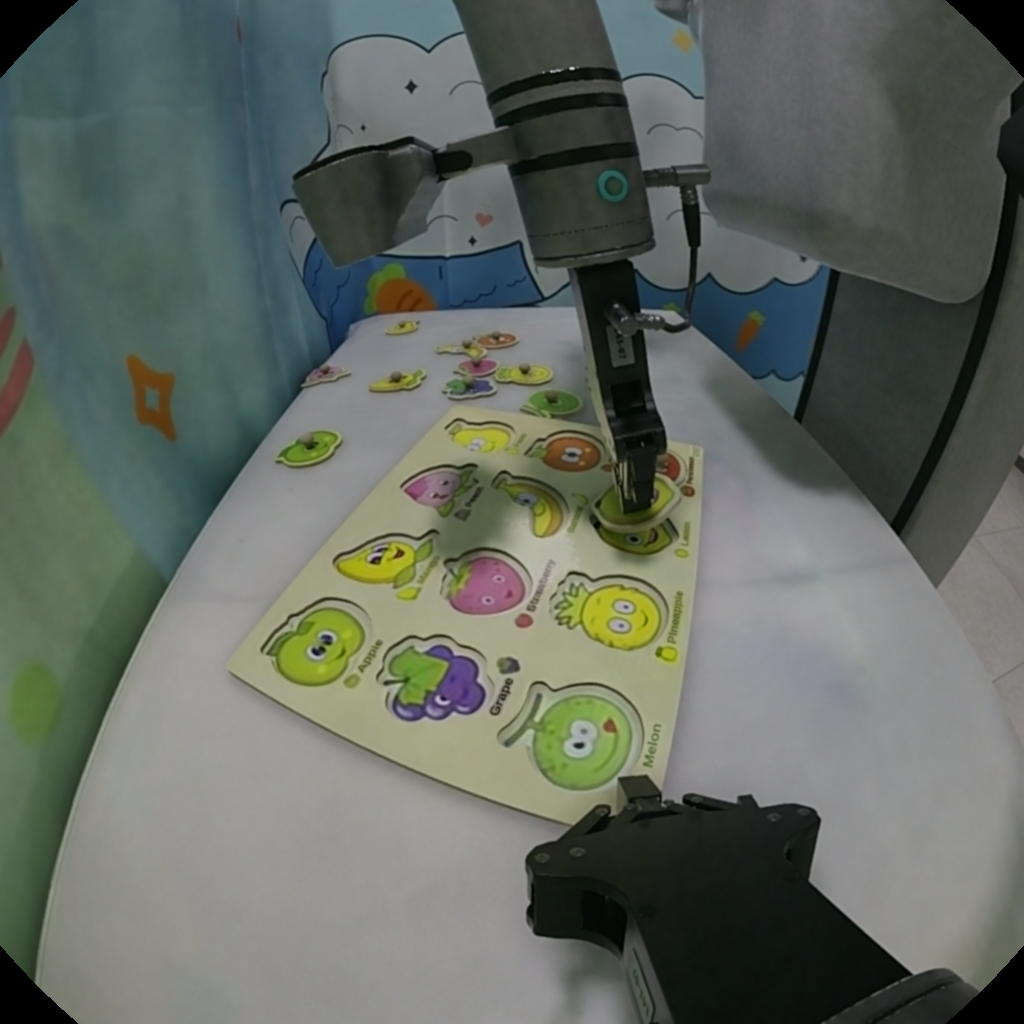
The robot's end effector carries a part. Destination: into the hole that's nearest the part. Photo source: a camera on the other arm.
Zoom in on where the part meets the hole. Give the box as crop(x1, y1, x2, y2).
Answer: crop(550, 430, 740, 620)
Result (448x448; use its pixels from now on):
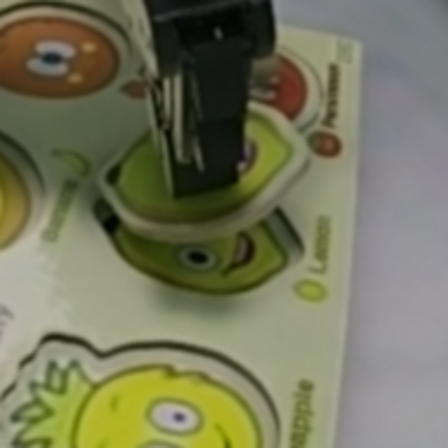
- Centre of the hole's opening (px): (200, 227)
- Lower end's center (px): (204, 173)
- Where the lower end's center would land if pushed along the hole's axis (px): (195, 220)
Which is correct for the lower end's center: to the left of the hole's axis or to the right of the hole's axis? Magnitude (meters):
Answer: 0.0015 m left
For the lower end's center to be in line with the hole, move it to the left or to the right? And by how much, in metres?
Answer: 0.0015 m right
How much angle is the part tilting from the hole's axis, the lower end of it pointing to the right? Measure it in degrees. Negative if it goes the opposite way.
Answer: 24
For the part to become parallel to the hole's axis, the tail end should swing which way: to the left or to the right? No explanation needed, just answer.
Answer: Right
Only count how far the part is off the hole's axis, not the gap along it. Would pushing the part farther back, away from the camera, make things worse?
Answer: Yes
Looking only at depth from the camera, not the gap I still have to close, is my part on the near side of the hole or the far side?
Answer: It's on the far side.
